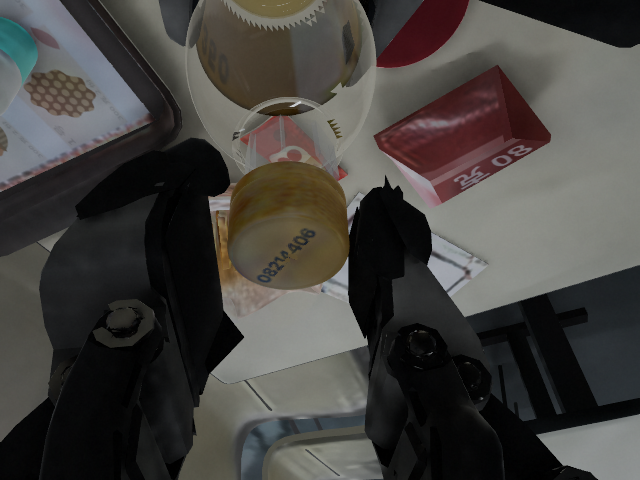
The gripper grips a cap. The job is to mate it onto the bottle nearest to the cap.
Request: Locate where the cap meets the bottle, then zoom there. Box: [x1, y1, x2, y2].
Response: [190, 110, 380, 300]
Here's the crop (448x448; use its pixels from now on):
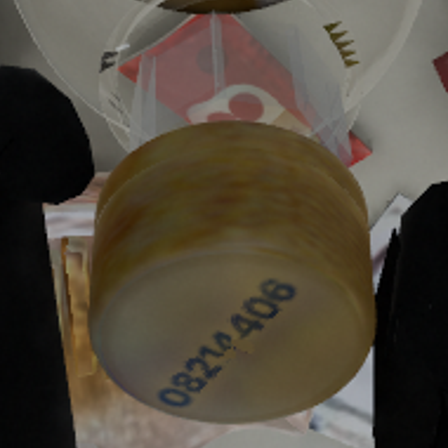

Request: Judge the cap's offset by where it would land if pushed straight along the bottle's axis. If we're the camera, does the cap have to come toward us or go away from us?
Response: toward us

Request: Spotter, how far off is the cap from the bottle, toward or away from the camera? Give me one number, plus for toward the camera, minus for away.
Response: -5.1 mm

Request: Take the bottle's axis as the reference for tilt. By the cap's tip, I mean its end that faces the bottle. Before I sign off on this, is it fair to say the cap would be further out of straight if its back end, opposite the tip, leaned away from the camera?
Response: Yes

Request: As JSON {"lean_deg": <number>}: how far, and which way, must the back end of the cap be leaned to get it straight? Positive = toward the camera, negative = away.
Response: {"lean_deg": 2}

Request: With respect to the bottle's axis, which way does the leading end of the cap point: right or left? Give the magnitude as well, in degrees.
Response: Right, 2°

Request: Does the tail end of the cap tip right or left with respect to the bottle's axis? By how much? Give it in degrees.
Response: Left, 2°
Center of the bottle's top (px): (240, 177)
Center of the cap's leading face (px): (232, 223)
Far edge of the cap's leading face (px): (238, 313)
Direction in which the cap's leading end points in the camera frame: [-0.04, -0.74, 0.67]
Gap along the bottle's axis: 1.5 mm
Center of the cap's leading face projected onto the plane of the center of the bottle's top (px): (231, 214)
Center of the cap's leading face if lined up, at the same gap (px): (241, 186)
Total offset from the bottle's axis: 5.2 mm
